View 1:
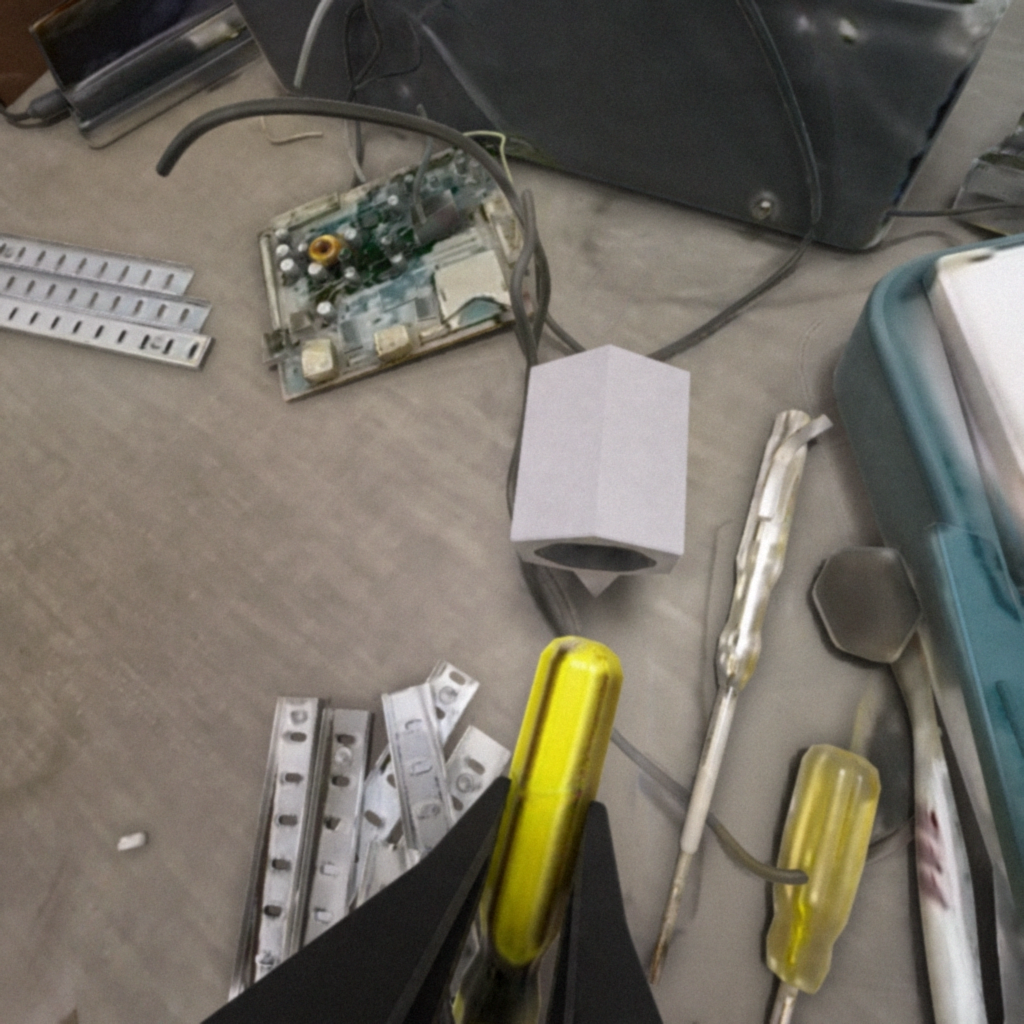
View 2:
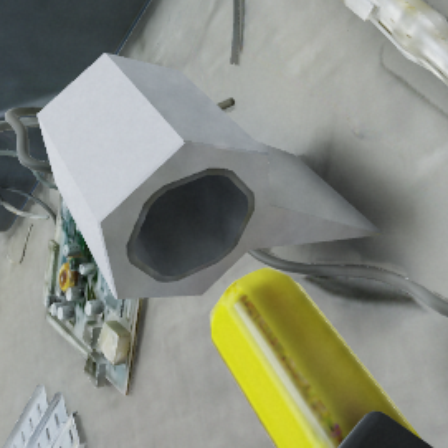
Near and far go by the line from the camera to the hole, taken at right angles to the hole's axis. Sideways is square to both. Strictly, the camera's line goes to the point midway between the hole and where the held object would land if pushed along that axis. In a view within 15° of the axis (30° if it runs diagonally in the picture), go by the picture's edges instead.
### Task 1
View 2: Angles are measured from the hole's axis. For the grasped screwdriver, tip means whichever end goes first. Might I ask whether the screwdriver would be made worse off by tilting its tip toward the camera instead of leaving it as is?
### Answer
Yes

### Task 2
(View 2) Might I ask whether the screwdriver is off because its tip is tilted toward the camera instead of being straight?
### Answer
Yes
